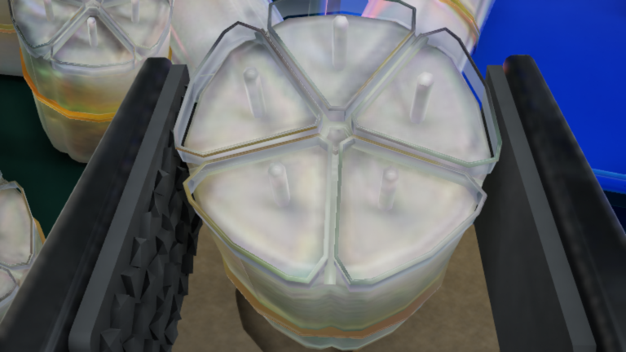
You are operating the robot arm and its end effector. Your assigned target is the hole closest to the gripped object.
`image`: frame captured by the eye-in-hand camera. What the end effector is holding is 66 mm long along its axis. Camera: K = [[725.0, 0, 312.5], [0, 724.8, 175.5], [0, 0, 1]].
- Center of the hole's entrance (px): (310, 294)
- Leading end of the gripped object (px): (335, 254)
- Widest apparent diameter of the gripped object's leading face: 191 px
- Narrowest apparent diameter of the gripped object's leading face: 184 px
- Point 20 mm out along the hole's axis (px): (327, 277)
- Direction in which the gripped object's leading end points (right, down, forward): [0.03, 0.37, 0.93]
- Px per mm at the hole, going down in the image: 3.7
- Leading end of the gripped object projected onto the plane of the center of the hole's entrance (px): (287, 306)
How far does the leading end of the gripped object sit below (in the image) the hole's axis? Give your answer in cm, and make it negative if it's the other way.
0.33
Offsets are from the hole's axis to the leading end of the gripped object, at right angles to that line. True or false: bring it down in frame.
False
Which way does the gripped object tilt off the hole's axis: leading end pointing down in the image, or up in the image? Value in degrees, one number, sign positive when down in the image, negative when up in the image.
0.1
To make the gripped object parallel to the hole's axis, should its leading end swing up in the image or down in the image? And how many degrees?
Up, 0.1°
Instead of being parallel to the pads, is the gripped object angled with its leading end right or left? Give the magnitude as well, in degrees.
Left, 0.8°
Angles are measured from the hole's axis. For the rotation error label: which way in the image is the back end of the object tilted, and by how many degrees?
Left, 14.1°
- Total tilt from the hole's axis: 14.1°
